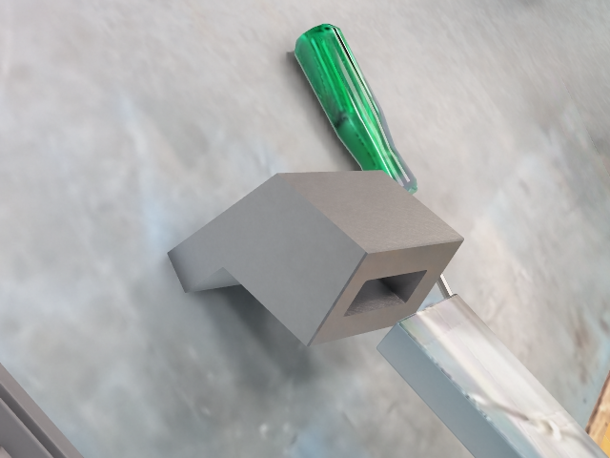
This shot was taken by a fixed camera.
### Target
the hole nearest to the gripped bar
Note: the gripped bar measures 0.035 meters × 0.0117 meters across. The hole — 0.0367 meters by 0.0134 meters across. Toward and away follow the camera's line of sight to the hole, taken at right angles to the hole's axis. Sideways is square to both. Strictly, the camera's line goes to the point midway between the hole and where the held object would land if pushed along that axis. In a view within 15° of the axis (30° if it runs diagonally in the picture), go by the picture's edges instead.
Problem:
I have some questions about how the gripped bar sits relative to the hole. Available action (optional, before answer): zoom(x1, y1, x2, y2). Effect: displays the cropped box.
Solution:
zoom(240, 88, 610, 458)
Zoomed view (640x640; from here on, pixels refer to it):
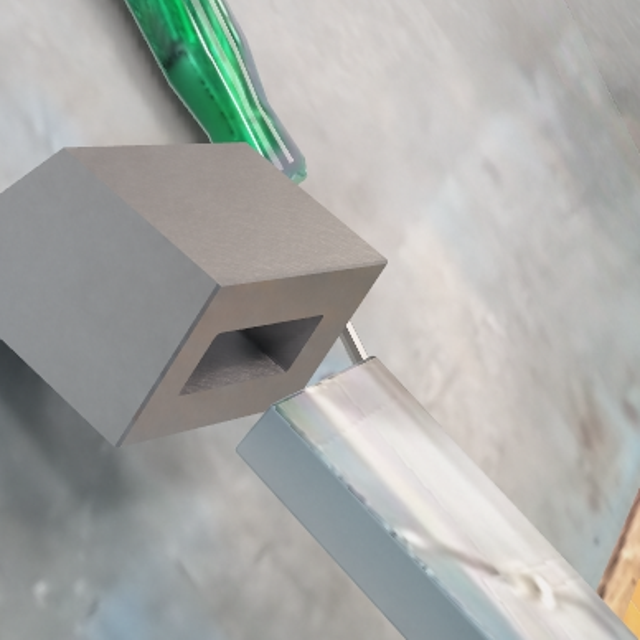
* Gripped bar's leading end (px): (303, 397)
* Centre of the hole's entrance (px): (253, 354)
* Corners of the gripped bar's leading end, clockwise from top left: (267, 397), (375, 352), (335, 397), (227, 445)
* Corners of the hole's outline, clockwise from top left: (217, 333), (325, 314), (286, 372), (177, 396)
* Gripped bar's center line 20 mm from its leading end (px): (386, 488)
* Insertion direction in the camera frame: [-0.68, -0.61, 0.42]
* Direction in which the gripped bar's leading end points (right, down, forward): [-0.63, -0.70, 0.32]
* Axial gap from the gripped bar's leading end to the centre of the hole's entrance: 15 mm
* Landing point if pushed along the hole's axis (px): (240, 341)
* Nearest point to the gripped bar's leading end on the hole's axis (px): (315, 409)
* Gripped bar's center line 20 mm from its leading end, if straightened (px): (393, 477)

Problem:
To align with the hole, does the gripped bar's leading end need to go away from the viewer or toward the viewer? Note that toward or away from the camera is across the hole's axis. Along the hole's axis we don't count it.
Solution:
Away

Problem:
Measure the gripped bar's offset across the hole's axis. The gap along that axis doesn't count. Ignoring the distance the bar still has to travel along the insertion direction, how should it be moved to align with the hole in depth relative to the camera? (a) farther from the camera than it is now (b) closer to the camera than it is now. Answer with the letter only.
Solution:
a

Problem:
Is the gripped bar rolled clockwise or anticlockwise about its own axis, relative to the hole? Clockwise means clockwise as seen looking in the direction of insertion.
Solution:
Anticlockwise

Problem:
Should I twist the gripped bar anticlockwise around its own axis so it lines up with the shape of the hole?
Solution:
No

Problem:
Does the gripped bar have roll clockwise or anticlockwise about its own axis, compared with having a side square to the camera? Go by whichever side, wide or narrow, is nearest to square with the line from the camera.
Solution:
Anticlockwise

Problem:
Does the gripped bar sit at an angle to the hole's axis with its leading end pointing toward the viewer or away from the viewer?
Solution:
Toward

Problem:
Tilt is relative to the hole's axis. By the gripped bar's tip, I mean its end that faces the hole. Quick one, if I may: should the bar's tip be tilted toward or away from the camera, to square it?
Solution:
Away

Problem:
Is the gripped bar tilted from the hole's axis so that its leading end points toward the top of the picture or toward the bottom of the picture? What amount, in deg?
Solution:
6° up

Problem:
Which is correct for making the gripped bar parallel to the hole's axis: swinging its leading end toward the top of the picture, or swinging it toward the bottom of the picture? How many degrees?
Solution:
6° down
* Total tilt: 8°
